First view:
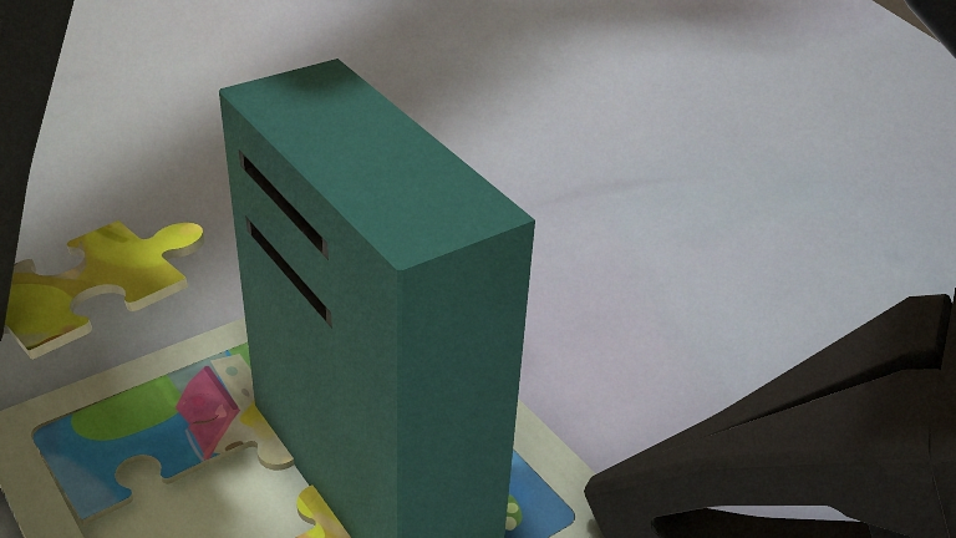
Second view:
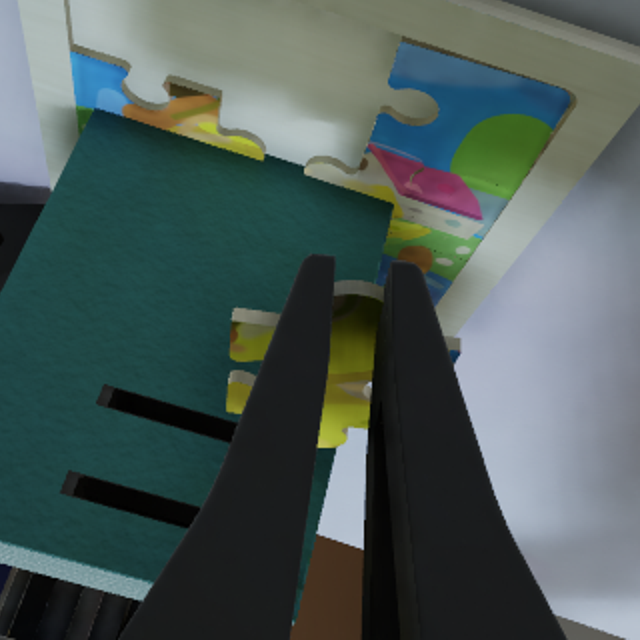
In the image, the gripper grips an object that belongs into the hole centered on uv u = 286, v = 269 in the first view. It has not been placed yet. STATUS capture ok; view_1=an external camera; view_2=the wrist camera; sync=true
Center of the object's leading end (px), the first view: [200, 230]
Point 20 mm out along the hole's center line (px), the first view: [184, 305]
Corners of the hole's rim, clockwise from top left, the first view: [249, 221], [325, 307], [326, 321], [251, 235]
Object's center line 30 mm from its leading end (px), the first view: [52, 295]
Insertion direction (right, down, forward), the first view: [0.82, -0.32, 0.48]
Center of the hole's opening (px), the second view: [198, 422]
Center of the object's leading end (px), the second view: [314, 441]
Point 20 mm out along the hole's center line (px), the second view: [207, 383]
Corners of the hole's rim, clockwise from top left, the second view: [114, 388], [286, 438], [281, 457], [107, 406]
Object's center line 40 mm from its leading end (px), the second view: [349, 328]
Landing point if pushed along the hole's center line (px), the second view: [305, 455]
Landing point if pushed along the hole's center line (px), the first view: [241, 216]
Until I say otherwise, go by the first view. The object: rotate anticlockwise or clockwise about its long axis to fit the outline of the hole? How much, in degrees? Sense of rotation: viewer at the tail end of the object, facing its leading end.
Clockwise, 7.7 degrees
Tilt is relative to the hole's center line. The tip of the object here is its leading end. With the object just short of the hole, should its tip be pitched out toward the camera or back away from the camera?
Out toward the camera
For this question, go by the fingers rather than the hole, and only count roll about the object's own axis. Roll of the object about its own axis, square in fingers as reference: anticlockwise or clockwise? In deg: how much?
Clockwise, 1.0 degrees
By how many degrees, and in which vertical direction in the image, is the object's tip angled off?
5.8° up
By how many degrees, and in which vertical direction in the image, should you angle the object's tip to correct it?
5.8° down
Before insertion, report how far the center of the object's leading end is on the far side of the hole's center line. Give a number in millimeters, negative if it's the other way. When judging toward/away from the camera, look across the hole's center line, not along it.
15
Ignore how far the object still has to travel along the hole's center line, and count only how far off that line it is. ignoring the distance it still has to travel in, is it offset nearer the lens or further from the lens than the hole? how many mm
further from the lens, 15 mm
